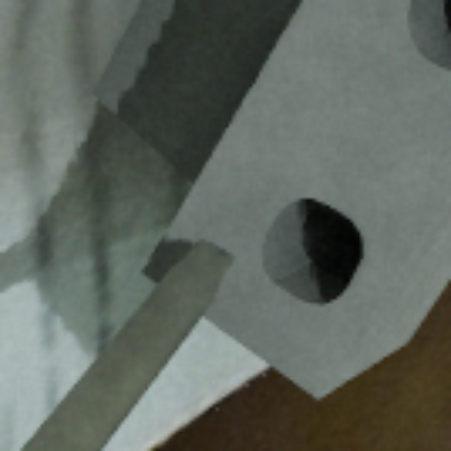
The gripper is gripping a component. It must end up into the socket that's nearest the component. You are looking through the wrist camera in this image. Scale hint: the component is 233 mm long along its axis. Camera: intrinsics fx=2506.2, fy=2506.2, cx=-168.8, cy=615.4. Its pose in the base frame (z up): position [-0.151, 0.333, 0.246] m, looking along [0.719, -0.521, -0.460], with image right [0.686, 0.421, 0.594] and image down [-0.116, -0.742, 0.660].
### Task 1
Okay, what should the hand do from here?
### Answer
Tilt the component's tail end 9° up in the image and 6° away from the camera, pivoting on its leading end. Move the component 4 mm down in the image and 8 mm towards the camera. Then guide it straight in.
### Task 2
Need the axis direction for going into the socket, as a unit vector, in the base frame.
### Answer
[0.96, 0.00, -0.27]
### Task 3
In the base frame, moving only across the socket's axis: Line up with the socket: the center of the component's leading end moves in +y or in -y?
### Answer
+y
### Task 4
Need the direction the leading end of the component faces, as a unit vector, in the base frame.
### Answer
[0.89, 0.00, -0.45]
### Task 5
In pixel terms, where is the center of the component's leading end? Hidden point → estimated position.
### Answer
[219, 250]
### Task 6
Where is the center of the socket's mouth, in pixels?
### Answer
[311, 251]
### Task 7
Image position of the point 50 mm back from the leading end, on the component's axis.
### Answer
[101, 400]
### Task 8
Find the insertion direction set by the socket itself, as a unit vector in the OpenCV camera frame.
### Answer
[0.50, -0.29, 0.82]
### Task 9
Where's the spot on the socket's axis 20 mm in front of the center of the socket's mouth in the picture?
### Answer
[244, 284]
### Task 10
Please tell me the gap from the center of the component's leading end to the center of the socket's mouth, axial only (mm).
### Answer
4 mm
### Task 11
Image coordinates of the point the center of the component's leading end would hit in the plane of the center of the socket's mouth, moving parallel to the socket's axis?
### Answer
[234, 244]
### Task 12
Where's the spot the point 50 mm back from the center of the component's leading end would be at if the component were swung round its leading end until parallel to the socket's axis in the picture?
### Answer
[17, 341]
